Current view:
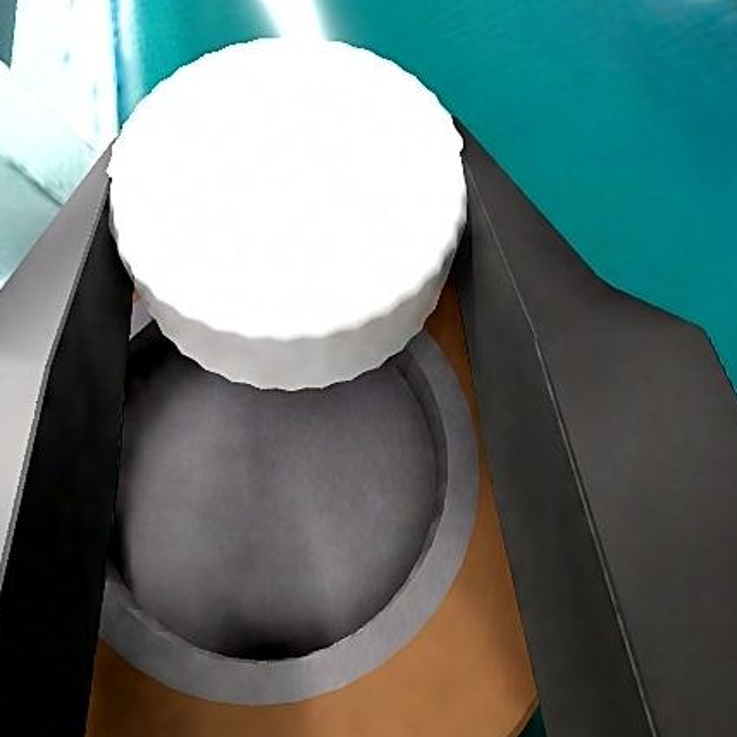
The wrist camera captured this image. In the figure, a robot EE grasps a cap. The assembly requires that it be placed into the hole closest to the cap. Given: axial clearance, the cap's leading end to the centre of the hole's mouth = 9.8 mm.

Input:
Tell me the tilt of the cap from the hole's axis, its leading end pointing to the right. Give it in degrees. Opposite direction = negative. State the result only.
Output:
0
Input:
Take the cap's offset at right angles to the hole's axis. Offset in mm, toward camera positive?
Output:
-20.9 mm
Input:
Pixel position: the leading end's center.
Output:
[291, 239]
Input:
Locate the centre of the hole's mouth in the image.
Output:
[260, 446]
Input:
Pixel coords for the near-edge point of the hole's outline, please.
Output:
[286, 661]
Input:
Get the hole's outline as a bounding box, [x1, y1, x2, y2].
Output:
[75, 280, 447, 663]
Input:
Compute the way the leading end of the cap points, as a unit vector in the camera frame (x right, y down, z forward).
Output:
[0.04, 0.49, 0.87]
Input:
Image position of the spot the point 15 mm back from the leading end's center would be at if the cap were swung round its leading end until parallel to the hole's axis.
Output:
[285, 163]
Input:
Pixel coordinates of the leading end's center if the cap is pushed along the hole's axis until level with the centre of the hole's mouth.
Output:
[293, 277]
